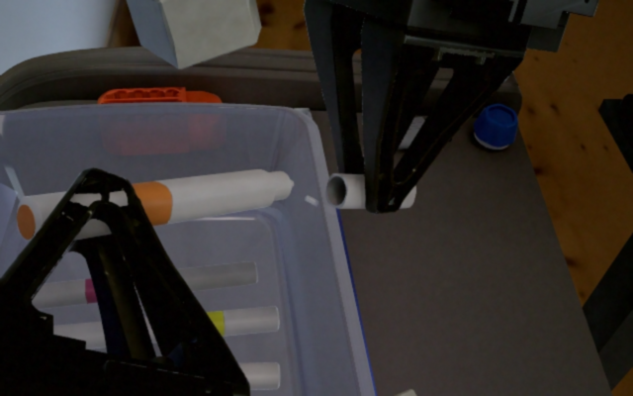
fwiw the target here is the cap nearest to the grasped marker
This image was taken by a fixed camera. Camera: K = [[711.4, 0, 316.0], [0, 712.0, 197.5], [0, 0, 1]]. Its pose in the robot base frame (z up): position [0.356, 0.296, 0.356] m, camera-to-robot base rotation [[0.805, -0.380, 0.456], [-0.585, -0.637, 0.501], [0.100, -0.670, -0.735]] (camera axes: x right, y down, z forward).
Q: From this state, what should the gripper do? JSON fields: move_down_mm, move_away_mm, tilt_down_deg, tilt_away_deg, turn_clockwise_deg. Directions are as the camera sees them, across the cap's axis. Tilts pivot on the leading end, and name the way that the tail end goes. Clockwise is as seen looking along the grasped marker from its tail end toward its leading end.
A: {"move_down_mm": 2.3, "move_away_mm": -4.5, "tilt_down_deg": -7, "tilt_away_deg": 12, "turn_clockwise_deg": 0}
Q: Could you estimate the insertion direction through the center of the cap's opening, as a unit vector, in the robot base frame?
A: [0.91, -0.17, -0.38]
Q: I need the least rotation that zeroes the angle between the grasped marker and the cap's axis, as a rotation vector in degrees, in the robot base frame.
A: [-5, -2, -12]
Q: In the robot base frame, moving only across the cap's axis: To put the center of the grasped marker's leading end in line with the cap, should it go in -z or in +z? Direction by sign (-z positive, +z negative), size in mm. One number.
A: -1
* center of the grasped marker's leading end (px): x=292, y=183
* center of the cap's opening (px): x=336, y=190
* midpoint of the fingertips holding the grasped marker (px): x=95, y=192
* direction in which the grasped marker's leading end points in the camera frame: [0.65, -0.11, 0.75]
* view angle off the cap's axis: 50.7 degrees
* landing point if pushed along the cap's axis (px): x=329, y=184
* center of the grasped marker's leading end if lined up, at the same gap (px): x=299, y=190
